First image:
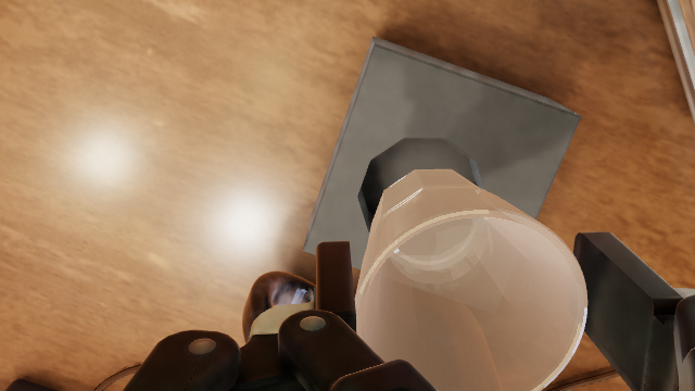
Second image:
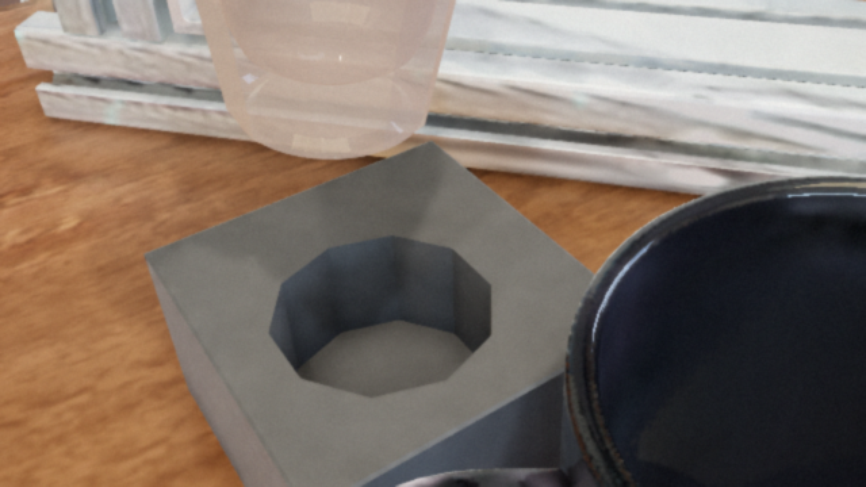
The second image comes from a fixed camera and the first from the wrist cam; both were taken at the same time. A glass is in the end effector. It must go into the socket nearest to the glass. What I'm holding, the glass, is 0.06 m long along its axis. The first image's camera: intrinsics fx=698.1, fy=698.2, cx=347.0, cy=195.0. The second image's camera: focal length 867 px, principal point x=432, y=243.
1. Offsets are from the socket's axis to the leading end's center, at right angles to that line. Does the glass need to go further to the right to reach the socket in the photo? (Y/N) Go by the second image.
Y

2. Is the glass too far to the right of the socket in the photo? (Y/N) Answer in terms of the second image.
N

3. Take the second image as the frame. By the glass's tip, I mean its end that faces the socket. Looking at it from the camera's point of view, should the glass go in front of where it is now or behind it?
front

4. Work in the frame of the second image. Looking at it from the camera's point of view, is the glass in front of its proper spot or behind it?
behind

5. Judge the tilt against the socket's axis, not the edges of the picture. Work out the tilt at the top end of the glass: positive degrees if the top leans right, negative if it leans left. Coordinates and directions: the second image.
+5.6°

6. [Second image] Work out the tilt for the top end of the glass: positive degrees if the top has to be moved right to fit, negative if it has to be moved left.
-5.6°

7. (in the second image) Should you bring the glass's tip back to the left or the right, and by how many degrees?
The right, 5.6°
